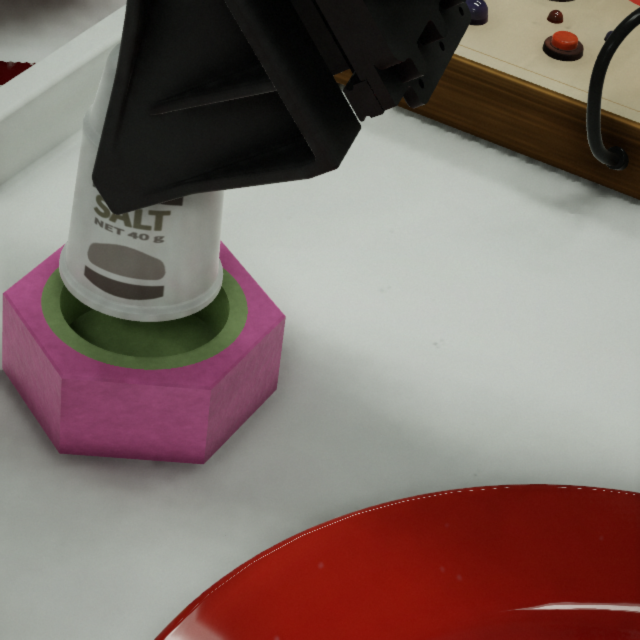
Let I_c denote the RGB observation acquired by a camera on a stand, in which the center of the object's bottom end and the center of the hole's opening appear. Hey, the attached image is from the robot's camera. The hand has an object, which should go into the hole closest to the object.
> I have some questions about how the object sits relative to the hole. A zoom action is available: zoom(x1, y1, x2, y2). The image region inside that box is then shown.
zoom(0, 170, 330, 500)
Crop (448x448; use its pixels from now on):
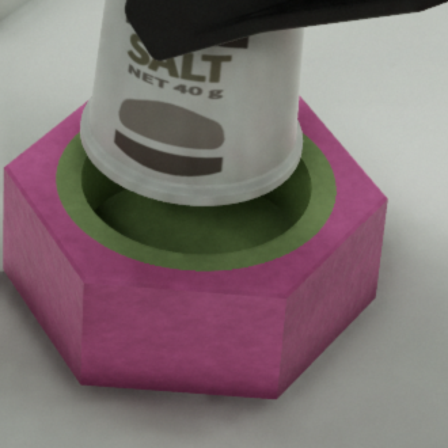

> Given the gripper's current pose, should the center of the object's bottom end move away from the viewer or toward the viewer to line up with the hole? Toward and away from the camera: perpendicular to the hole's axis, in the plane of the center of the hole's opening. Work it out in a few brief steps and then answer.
Bottom at [191, 139], hole at [197, 180]
Gap along the axis ≈ 4.1 mm
Pushed straight in, it lands at [190, 155]
Its miss has a component of 25.2 px away from the viewer
Scale that way ≈ 2.98 px/mm
Offset = 25.2 / 2.98 = 8.5 mm
Answer: toward

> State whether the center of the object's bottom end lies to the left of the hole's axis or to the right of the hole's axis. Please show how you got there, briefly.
Bottom at [191, 139], hole at [197, 180]
Gap along the axis ≈ 4.1 mm
Pushed straight in, it lands at [190, 155]
Its miss has a component of 8.1 px to the left
Scale that way ≈ 4.88 px/mm
Offset = 8.1 / 4.88 = 1.7 mm
Answer: left

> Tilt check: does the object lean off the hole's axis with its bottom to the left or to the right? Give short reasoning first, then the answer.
Bottom at [191, 139]
20 mm back along its center line: [200, 59]
If it were straight, that would be at [196, 60]
The difference has a component of 3.5 px to the right
At about 4.99 px/mm, that's 3.5 / 4.99 = 0.7 mm
Its back end leans asin(0.7 / 20) = 2° that way, so its bottom points to the left
Answer: left
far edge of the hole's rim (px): [201, 112]
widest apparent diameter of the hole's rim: 231 px
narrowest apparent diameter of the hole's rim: 142 px
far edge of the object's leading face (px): [195, 76]
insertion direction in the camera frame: [-0.11, 0.78, 0.62]
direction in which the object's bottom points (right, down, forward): [-0.14, 0.79, 0.60]
